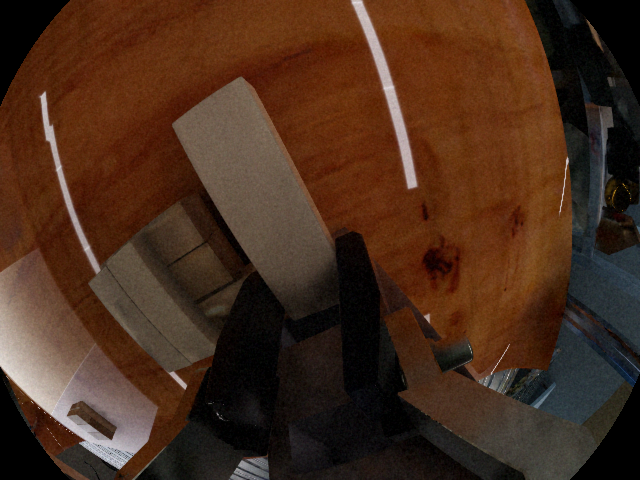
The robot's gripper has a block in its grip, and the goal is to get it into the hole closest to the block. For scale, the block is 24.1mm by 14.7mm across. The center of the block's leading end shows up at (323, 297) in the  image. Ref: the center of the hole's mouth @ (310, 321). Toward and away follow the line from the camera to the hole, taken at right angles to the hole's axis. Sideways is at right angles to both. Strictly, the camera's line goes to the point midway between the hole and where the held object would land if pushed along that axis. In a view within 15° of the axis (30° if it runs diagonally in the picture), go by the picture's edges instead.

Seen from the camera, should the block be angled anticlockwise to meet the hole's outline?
Yes

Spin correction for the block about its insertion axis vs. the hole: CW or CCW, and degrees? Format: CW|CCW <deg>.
CCW 8

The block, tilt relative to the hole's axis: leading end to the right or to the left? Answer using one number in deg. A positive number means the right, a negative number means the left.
1

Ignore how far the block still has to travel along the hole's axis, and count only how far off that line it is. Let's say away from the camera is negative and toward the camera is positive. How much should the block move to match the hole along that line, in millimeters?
+1 mm

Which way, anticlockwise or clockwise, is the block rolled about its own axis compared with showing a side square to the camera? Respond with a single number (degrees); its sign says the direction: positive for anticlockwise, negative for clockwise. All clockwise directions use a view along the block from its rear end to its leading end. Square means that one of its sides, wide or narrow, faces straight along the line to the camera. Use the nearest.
-16

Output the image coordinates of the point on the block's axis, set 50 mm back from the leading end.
(250, 172)

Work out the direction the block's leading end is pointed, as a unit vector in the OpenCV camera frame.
[0.43, 0.82, 0.38]

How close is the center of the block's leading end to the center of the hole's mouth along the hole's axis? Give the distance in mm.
6 mm

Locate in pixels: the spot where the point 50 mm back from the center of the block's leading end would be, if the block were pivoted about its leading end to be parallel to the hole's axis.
(252, 171)

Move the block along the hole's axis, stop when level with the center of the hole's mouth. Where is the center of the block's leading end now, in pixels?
(329, 307)
